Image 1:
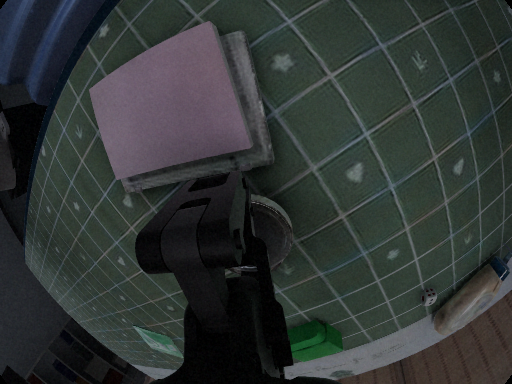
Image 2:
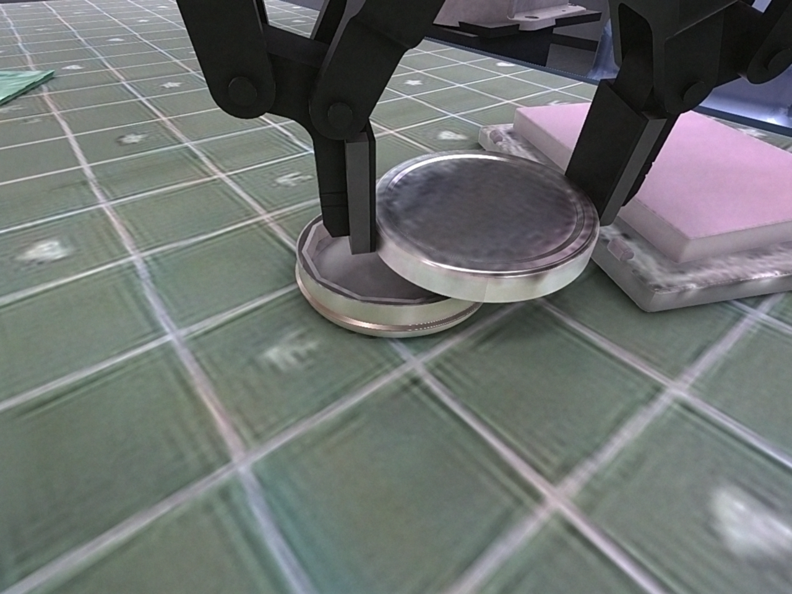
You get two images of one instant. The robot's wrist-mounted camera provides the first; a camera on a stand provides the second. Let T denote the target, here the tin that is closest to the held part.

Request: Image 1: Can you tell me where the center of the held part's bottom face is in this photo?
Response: x=248, y=233

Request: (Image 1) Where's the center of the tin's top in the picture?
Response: x=247, y=251

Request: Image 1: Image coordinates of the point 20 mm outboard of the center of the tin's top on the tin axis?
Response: x=242, y=266

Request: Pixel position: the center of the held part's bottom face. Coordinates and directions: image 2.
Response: x=477, y=226

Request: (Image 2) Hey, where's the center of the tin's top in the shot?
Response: x=396, y=241

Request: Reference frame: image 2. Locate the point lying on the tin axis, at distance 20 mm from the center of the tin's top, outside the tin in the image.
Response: x=397, y=184

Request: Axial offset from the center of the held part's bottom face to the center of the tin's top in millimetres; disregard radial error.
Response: 7.9 mm

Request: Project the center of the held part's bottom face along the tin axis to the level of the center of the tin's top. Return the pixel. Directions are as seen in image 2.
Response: x=474, y=247

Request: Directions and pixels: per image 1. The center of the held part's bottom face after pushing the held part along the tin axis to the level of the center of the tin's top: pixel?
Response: x=250, y=227

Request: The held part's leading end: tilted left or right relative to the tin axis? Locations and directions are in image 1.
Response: Left

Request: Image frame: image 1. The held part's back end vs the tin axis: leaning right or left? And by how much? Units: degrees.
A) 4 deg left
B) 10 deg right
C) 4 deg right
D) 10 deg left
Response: C

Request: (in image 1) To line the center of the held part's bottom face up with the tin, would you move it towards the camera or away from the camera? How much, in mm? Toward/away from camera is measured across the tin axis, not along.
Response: 24.8 mm away

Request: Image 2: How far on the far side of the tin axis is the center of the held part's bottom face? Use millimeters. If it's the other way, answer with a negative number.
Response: -0.3
